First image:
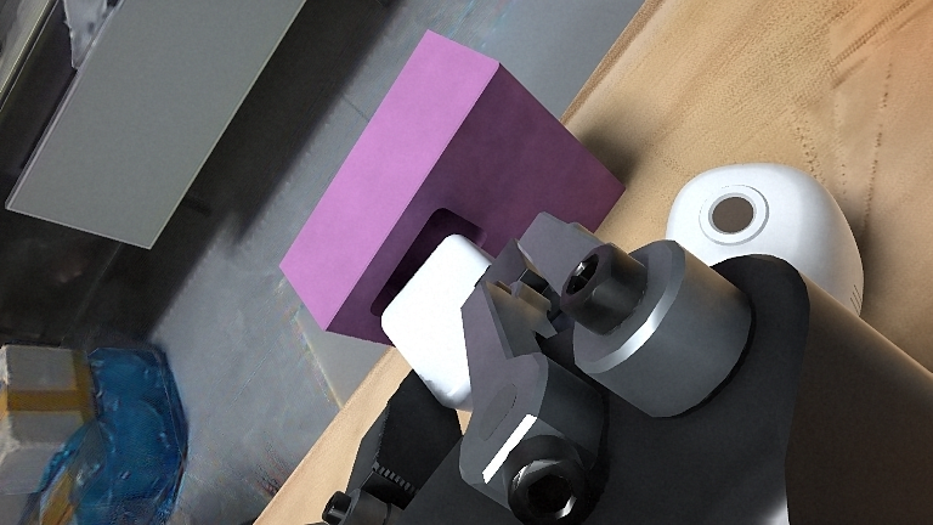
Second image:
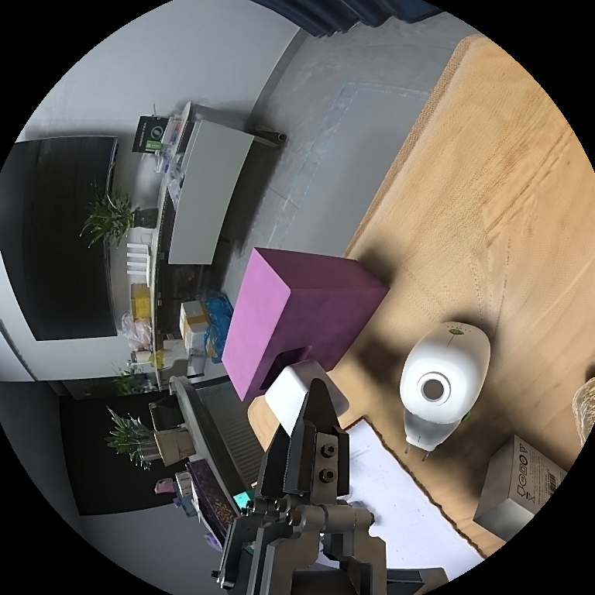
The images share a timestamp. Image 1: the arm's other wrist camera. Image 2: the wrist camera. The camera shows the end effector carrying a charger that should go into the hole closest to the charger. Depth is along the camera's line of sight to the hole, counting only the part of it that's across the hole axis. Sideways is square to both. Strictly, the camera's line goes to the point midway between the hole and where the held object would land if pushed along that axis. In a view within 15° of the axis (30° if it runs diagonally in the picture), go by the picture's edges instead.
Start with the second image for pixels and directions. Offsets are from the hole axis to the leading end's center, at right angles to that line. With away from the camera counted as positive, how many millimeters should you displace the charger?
-1.8 mm
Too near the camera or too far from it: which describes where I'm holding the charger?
Too far from it.
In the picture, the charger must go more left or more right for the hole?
More right
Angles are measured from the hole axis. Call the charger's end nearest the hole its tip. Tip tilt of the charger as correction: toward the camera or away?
As correction, the tip should be tilted 4° away from the camera.
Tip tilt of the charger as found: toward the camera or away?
As found, the tip is tilted 4° toward the camera.
